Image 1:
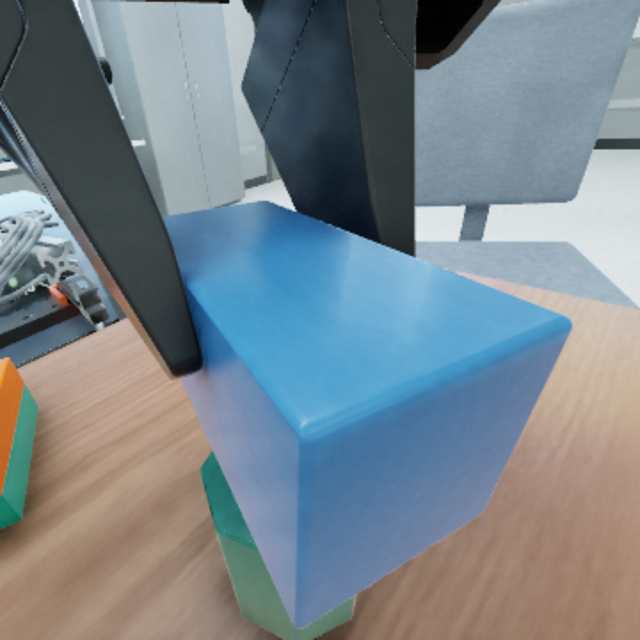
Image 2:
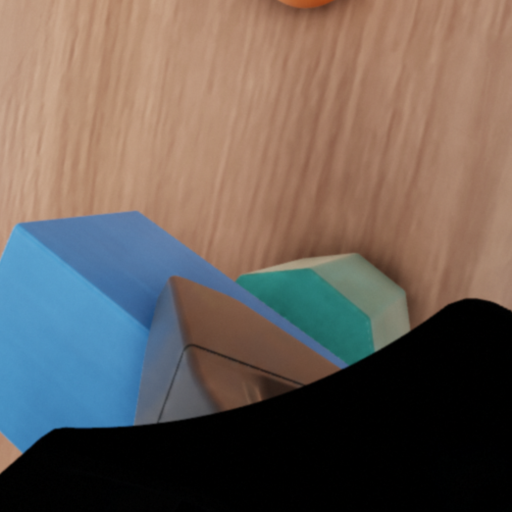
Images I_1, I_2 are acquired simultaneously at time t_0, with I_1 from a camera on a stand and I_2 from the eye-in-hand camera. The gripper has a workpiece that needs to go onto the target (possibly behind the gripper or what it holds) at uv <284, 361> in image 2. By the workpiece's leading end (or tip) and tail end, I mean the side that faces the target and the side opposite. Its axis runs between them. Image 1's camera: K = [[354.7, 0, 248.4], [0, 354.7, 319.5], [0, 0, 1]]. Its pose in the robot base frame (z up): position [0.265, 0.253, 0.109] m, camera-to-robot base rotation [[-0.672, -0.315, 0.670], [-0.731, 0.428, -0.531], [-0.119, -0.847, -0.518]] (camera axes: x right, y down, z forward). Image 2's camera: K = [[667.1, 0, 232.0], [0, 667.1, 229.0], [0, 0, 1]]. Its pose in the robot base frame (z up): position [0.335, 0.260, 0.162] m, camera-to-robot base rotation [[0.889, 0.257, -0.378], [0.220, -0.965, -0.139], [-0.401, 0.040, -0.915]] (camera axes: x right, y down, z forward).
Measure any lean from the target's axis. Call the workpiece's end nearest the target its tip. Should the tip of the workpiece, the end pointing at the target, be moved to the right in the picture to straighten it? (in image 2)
No
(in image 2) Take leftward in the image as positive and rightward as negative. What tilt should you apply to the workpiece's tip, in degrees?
3°
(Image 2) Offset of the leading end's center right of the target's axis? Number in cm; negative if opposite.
-0.17
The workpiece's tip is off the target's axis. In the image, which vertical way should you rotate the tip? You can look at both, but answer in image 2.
Down
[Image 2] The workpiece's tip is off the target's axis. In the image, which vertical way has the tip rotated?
Up
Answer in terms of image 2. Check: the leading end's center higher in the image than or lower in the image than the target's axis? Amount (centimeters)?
higher, 0.21 cm
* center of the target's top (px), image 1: [282, 466]
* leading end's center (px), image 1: [277, 404]
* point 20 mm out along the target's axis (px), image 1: [275, 398]
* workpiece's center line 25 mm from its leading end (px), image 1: [275, 278]
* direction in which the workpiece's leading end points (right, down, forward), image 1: [0.05, 0.86, 0.51]
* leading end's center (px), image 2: [232, 376]
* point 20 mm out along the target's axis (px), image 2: [244, 387]
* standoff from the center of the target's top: 2.11 cm
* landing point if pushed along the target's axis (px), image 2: [276, 349]
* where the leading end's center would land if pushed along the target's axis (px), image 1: [285, 476]
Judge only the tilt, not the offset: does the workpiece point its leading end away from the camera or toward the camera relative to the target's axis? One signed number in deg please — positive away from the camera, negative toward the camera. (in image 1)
-1
